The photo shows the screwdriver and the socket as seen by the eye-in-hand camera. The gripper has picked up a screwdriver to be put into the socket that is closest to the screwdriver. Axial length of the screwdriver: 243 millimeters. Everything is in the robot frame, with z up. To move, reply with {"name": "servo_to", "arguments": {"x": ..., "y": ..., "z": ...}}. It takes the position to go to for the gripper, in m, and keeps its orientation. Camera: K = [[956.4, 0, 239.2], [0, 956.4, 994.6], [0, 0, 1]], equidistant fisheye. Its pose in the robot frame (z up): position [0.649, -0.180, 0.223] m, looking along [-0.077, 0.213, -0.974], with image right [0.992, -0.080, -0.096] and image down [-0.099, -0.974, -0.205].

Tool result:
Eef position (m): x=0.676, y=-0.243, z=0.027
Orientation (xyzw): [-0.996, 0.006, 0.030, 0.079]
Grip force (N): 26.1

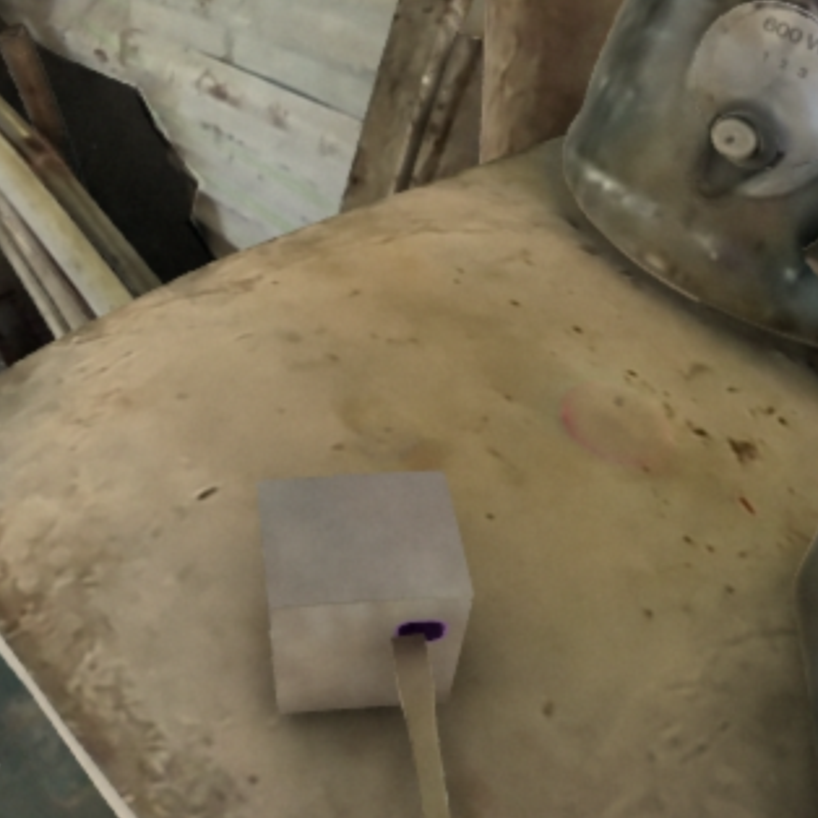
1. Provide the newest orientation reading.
[-0.996, 0.006, 0.030, 0.079]
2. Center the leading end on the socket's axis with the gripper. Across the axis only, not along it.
{"name": "servo_to", "arguments": {"x": 0.679, "y": -0.243, "z": 0.028}}
